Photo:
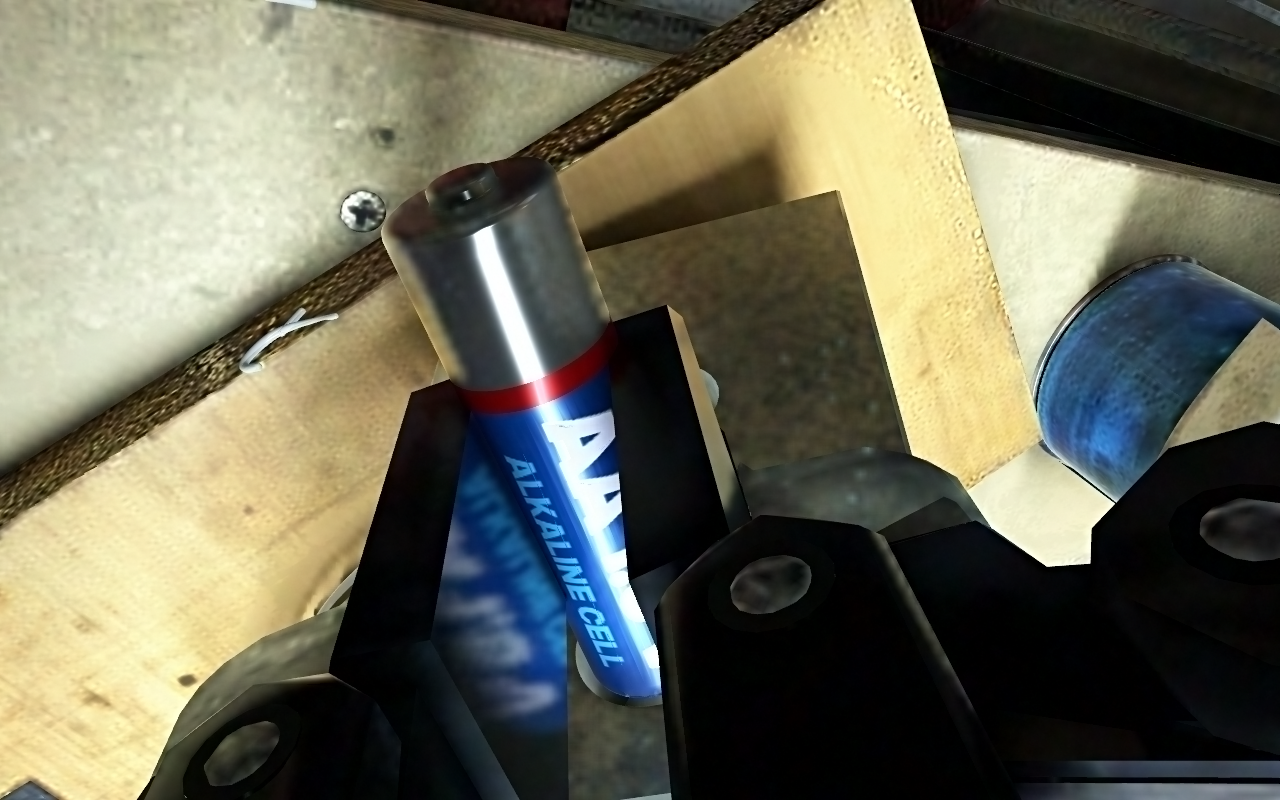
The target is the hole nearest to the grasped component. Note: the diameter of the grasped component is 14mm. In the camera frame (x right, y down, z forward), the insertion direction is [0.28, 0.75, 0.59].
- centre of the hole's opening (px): (652, 635)
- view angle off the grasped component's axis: 47 degrees
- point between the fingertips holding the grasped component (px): (578, 443)
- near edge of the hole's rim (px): (680, 697)
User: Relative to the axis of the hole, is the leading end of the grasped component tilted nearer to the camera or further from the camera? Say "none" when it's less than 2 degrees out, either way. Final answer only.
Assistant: nearer
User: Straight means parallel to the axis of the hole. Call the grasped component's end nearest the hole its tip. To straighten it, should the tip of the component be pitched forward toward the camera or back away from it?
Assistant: The tip should be pitched back away from the camera.
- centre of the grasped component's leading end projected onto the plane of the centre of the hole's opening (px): (681, 694)
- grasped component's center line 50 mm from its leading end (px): (459, 181)
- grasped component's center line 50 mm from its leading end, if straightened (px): (464, 208)
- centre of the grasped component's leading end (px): (659, 645)
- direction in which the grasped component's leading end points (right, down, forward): [0.31, 0.81, 0.50]
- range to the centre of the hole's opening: 11.6 cm
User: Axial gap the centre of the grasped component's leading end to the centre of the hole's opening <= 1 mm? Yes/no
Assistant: no
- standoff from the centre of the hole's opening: 8.3 mm
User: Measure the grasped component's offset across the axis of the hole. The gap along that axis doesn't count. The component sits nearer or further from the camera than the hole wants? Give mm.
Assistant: Nearer, 8.7 mm.
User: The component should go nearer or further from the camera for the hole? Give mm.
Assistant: Further, 8.7 mm.
